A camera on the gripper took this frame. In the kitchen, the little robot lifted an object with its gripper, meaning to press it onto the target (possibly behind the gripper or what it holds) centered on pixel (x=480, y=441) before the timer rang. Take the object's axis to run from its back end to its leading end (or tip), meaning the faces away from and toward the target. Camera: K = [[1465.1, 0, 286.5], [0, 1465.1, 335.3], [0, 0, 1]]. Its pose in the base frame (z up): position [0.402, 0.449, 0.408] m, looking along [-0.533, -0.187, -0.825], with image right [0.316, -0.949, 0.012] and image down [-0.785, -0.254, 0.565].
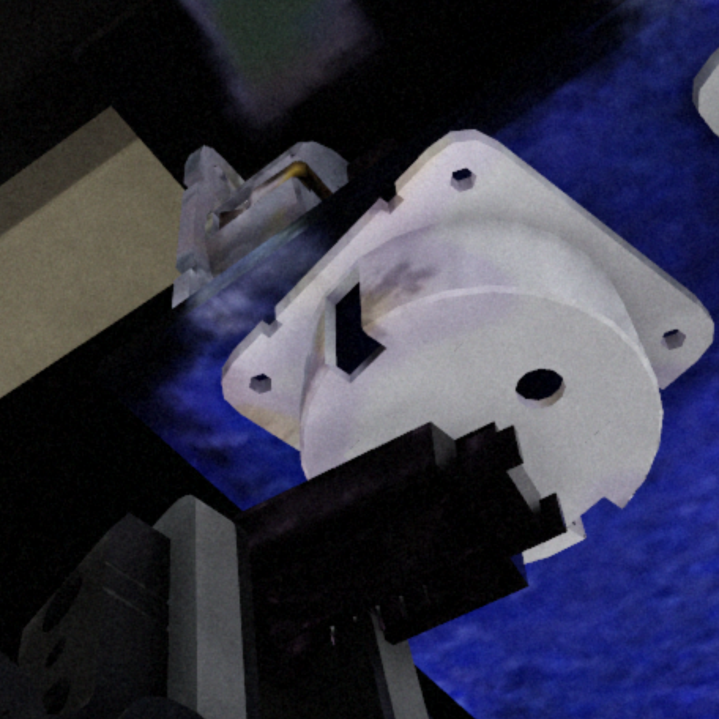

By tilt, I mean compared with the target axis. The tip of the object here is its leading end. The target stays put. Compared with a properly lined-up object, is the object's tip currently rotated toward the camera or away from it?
The tip is rotated 4° away from the camera.

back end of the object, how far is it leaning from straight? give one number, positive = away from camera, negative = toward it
-4°

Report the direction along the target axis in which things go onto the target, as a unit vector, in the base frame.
[0.00, 0.00, -1.00]

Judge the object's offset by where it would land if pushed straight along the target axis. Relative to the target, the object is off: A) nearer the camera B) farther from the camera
A

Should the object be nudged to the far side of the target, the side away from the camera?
Yes

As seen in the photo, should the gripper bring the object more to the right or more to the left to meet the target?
It should bring it more to the right.

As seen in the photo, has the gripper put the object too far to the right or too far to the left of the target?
It has put it too far to the left.

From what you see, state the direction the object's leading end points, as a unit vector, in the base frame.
[-0.06, -0.05, -1.00]

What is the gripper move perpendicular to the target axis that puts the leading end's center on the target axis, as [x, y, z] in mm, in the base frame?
[1.4, -13.7, 0.0]

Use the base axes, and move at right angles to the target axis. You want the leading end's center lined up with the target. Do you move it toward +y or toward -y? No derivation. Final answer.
-y

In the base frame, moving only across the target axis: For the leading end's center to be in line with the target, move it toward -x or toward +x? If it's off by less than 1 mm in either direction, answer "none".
+x

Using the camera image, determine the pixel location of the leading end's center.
(373, 529)

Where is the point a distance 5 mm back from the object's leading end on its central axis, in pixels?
(375, 560)

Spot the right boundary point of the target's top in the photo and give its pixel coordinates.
(665, 416)

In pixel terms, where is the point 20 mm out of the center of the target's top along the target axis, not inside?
(504, 562)

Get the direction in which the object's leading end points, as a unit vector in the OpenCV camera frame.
[0.01, -0.50, 0.86]

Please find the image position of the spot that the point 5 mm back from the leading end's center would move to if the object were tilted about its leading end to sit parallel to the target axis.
(376, 563)

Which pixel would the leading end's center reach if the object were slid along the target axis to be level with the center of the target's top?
(363, 421)
